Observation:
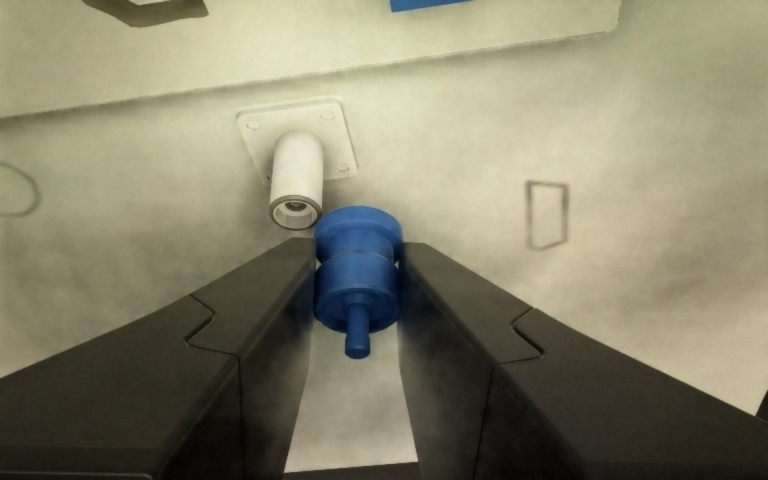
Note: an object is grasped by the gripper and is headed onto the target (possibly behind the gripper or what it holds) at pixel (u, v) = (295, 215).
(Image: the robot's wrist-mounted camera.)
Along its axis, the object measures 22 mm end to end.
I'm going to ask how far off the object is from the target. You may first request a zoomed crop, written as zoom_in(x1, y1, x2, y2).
zoom_in(130, 150, 450, 470)
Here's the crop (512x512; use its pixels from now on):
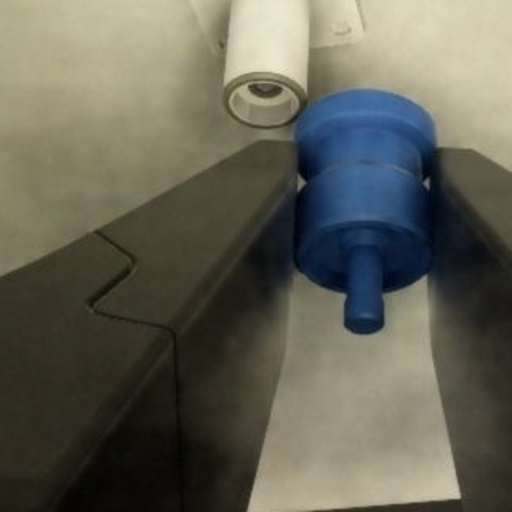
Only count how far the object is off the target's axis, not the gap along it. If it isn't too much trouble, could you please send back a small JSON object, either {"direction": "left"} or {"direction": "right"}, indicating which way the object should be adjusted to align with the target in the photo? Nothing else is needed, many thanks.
{"direction": "left"}
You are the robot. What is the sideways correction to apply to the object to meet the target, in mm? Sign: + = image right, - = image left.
-10.1 mm
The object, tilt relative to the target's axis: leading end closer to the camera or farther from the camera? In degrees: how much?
0°
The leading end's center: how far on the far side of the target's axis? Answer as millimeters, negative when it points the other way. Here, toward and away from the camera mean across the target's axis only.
2.3
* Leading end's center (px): (364,133)
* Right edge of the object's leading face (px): (436,136)
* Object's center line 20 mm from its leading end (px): (364,304)
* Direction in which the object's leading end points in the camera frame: [-0.02, -0.78, 0.63]
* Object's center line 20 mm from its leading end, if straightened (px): (364,305)
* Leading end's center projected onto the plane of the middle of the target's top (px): (364,122)
